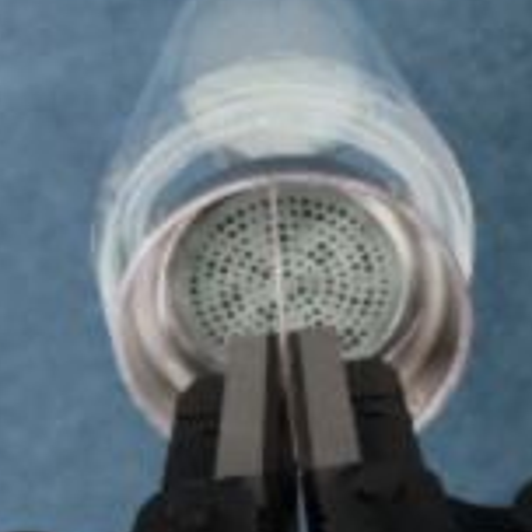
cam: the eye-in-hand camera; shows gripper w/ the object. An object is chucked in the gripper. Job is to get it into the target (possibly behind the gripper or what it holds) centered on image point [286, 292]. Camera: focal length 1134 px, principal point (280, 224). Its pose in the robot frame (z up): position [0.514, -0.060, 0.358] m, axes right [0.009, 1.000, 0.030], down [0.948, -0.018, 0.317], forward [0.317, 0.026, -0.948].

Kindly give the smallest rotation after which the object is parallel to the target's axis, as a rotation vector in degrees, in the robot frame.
[0, -8, 0]
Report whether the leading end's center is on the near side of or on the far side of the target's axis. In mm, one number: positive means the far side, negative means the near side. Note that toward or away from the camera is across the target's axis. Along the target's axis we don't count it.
-3.0
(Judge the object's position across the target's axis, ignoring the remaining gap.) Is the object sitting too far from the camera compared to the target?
No
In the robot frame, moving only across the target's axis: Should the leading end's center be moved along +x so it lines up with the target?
Yes
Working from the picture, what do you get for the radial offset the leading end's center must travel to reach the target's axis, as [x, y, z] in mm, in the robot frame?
[3.0, -0.2, 0.0]
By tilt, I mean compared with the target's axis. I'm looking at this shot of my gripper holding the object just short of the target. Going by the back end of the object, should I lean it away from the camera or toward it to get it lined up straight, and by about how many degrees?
Toward the camera, 8°
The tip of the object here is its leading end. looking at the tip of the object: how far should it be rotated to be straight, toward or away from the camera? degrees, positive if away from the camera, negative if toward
+8°
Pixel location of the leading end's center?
(289, 285)
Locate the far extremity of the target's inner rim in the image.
(301, 438)
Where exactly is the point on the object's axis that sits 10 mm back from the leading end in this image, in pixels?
(291, 319)
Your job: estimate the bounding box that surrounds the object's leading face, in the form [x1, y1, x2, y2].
[149, 158, 428, 399]
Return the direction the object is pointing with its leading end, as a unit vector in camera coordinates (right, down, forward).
[-0.03, -0.45, 0.89]
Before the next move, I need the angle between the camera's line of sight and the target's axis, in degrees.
22 deg
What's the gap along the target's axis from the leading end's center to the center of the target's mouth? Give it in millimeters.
4.4 mm
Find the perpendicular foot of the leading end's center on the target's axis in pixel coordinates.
(287, 303)
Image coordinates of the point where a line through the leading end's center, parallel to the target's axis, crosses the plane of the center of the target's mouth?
(288, 275)
